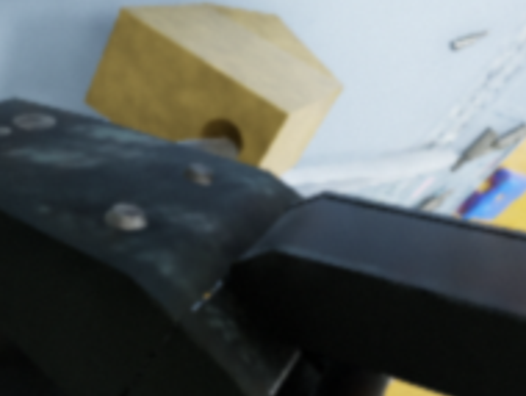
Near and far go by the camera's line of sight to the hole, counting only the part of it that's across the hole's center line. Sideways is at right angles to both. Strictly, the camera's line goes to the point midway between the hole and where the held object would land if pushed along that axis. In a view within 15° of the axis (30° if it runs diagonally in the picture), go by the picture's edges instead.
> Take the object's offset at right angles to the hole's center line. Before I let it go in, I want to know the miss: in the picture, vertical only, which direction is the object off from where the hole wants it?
Down

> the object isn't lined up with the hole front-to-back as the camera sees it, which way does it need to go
back, away from the camera

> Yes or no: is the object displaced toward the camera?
Yes
